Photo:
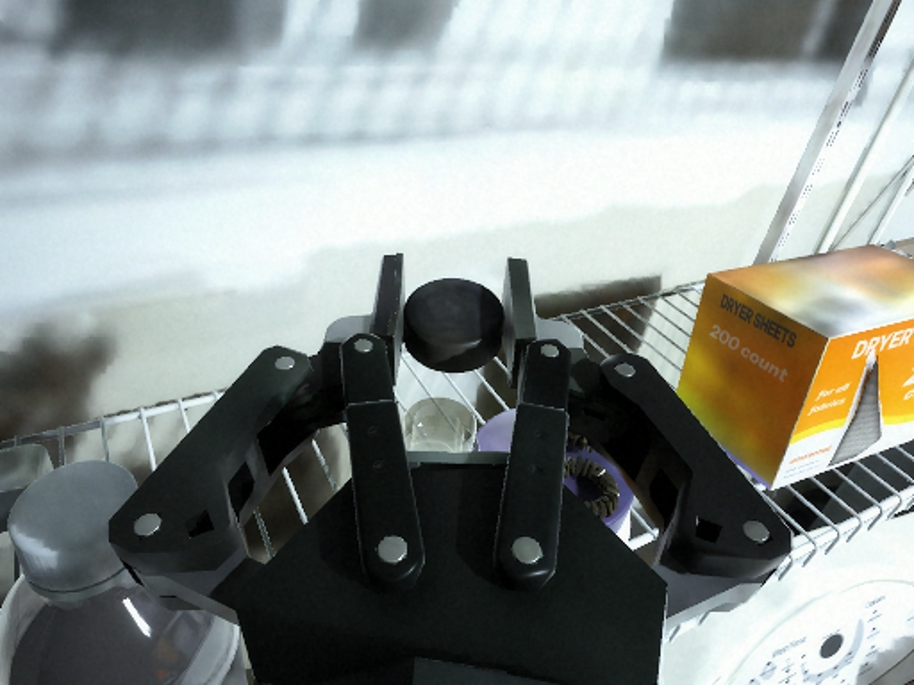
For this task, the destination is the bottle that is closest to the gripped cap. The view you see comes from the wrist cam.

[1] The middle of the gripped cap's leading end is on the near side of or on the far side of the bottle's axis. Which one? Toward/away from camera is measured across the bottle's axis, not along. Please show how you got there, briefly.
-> Leading end at (452, 336), bottle at (440, 419)
Gap along the axis ≈ 33.2 mm
Pushed straight on, it lands at (441, 415)
Its miss has a component of 4.1 px to the far side
Scale that way ≈ 2.05 px/mm
Offset = 4.1 / 2.05 = 2.0 mm
Final answer: far side

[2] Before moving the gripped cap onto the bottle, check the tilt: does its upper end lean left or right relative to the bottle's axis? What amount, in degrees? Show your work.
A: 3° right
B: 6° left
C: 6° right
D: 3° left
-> Leading end at (452, 336)
10 mm back along its center line: (453, 312)
If it were straight, that would be at (456, 309)
The difference has a component of 2.1 px left
At about 3.39 px/mm, that's 2.1 / 3.39 = 0.6 mm
Its upper end leans asin(0.6 / 10) = 3° that way, so its leading end points right
Final answer: D

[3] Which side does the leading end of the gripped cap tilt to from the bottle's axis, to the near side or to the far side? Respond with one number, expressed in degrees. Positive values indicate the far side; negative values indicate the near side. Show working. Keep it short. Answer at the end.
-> Leading end at (452, 336)
10 mm back along its center line: (453, 312)
If it were straight, that would be at (456, 309)
The difference has a component of 3.3 px to the near side
At about 1.87 px/mm, that's 3.3 / 1.87 = 1.8 mm
Its upper end leans asin(1.8 / 10) = 10° that way, so its leading end points to the far side
Final answer: +10
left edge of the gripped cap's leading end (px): (403, 331)
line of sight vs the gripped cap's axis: 44°
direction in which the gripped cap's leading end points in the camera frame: [-0.04, 0.69, 0.72]
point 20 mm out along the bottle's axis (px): (447, 373)
